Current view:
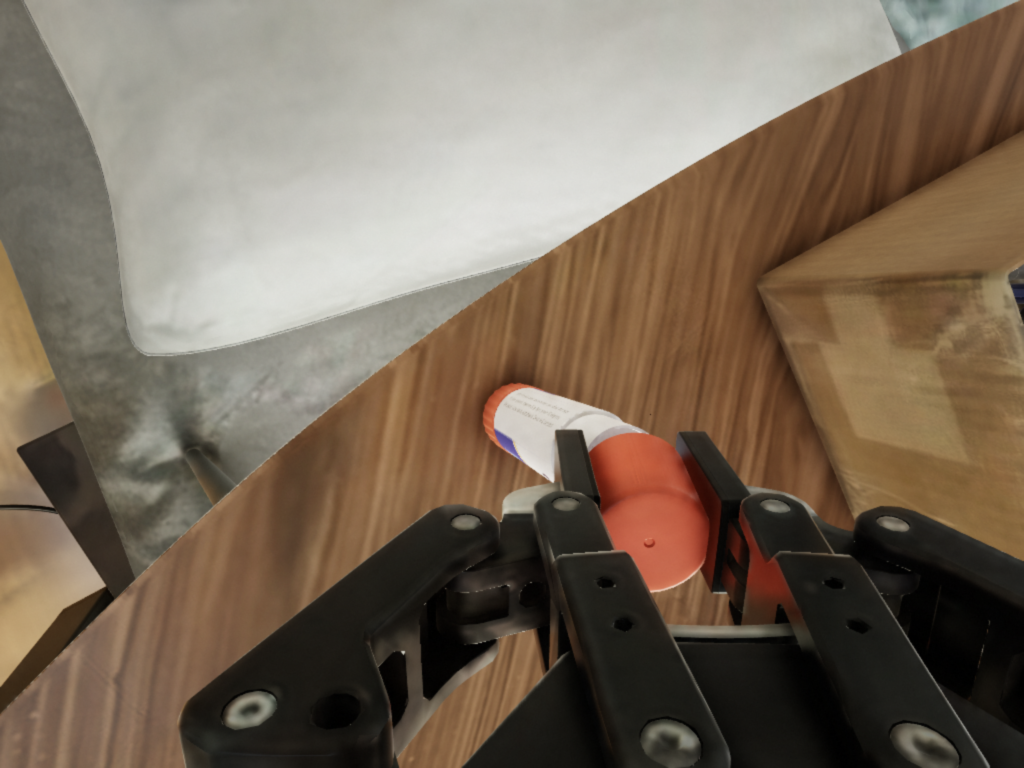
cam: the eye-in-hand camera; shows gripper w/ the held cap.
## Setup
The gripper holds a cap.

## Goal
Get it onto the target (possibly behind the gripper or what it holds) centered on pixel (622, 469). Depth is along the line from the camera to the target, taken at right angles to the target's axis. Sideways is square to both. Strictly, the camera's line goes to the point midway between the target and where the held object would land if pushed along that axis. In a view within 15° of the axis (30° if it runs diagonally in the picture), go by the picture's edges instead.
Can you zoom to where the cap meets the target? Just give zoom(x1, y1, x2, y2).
zoom(540, 350, 770, 580)
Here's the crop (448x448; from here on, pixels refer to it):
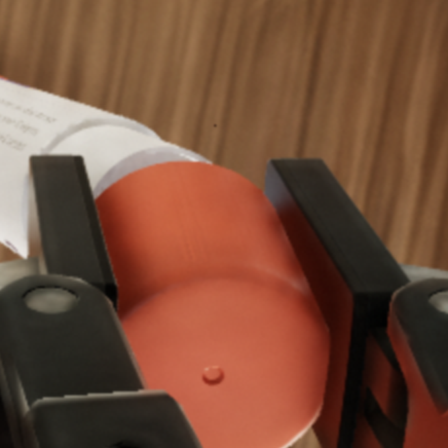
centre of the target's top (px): (160, 232)
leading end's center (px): (177, 255)
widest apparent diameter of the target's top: 175 px
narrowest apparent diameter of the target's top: 155 px
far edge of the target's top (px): (229, 267)
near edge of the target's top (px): (88, 196)
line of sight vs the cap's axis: 31°
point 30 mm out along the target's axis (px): (280, 291)
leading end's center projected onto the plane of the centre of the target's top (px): (149, 241)

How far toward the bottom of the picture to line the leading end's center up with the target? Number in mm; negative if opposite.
-2

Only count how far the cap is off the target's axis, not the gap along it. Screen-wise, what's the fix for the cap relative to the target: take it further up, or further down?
Take it further up on the screen.

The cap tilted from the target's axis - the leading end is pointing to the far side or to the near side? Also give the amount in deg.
far side, 8°

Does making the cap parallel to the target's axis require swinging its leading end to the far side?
no

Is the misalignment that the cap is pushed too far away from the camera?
No

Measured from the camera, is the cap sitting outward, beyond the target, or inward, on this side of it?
Inward

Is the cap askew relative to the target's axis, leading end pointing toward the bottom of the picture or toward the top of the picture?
up

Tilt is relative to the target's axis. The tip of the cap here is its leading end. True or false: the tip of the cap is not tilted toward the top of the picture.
False
